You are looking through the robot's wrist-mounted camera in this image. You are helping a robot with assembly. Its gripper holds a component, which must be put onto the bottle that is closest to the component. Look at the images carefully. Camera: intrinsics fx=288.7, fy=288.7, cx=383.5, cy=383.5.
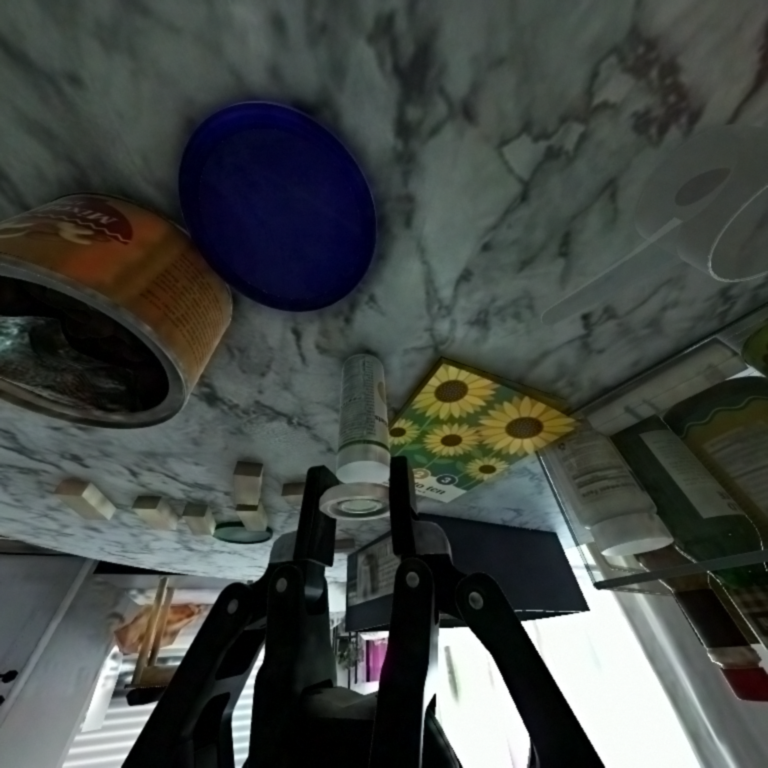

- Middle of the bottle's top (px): (363, 474)
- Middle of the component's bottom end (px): (359, 495)
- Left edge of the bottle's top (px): (335, 475)
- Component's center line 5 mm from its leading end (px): (359, 507)
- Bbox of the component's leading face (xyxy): [323, 481, 396, 506]
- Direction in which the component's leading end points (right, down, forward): [-0.04, -0.77, 0.64]
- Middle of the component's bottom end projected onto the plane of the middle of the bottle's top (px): (360, 457)
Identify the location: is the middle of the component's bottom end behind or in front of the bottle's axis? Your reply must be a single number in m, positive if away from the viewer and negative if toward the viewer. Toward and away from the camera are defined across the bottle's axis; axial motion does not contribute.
-0.018
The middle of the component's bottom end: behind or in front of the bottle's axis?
In front
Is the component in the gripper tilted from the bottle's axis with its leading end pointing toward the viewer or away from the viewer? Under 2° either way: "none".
Toward
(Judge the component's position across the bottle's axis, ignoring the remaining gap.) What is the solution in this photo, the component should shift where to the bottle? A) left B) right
B
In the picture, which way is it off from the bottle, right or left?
left
